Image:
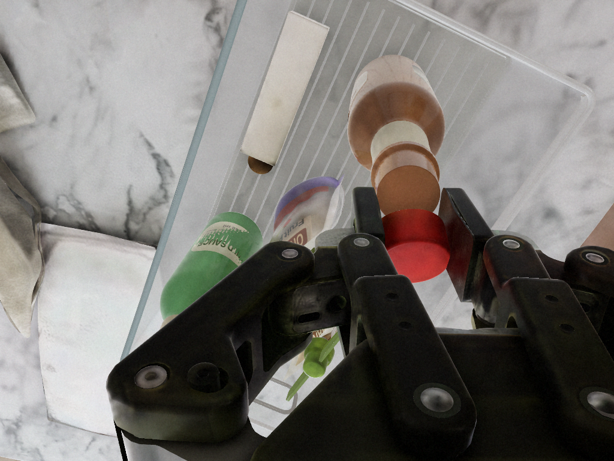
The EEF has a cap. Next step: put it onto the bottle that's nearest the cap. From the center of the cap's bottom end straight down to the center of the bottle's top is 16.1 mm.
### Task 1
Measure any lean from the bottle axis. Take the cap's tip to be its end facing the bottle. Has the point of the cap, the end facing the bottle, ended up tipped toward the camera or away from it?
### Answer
Toward the camera
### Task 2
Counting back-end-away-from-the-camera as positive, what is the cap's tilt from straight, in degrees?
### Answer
25 degrees
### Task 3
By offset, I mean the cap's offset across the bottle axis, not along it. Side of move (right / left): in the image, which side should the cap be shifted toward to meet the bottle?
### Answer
Right
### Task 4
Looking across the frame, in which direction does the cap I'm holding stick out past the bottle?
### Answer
To the left.
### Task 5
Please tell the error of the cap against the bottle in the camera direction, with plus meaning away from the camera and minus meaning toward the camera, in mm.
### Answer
+6.6 mm
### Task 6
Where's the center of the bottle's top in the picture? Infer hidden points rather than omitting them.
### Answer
(407, 195)
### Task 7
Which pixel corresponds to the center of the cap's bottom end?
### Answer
(407, 233)
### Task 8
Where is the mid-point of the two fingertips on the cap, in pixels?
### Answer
(403, 213)
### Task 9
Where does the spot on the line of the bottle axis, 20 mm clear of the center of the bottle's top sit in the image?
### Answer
(411, 219)
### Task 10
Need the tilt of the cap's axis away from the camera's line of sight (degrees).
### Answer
53°
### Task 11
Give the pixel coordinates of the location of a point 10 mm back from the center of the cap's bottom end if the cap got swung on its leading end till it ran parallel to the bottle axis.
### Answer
(409, 247)
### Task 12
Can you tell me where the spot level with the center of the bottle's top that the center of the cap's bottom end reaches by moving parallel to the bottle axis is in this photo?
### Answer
(405, 212)
